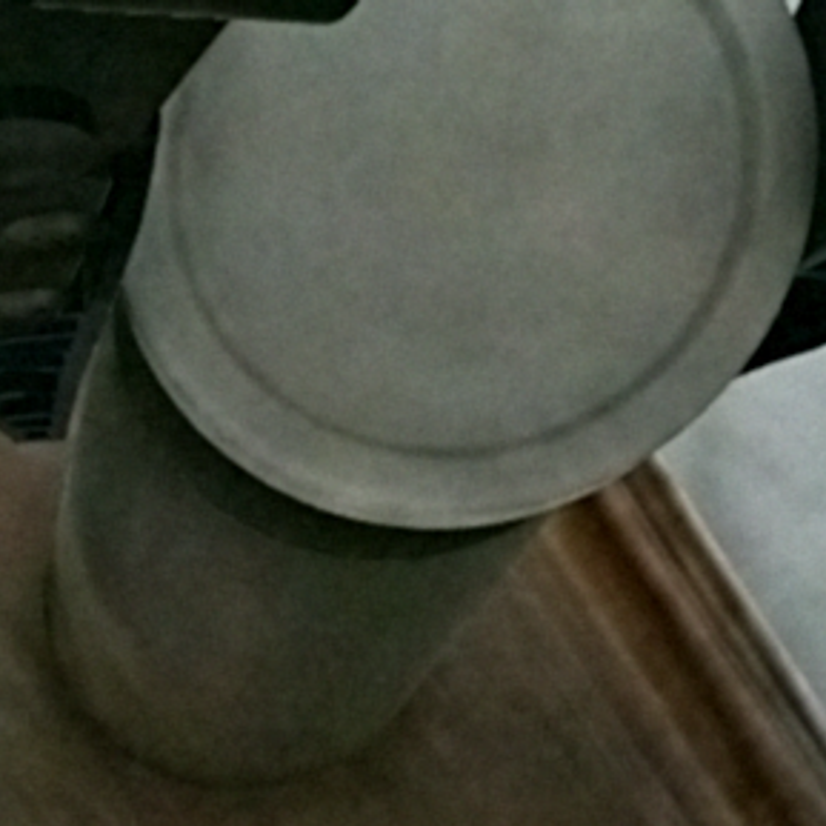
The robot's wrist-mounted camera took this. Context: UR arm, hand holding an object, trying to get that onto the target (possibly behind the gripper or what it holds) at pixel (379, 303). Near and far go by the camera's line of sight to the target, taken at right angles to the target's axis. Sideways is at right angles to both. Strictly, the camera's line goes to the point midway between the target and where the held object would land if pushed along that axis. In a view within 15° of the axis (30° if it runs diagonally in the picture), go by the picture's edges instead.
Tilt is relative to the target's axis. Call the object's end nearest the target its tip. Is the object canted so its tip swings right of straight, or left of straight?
Left
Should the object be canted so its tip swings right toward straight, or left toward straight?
Right
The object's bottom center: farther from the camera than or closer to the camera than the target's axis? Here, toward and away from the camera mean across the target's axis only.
Closer
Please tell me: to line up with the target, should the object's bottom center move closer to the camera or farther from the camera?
Farther
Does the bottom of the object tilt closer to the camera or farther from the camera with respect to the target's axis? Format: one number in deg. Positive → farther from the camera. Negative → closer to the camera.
+2.7
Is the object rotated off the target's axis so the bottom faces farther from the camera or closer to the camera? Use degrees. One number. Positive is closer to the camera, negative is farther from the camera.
-2.7
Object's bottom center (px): x=444, y=191
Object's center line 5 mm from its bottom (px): x=463, y=162
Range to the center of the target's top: 19.1 cm
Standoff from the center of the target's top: 0.026 m
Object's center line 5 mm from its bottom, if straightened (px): x=462, y=157
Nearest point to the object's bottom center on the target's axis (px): x=458, y=151
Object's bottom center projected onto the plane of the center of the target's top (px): x=367, y=338
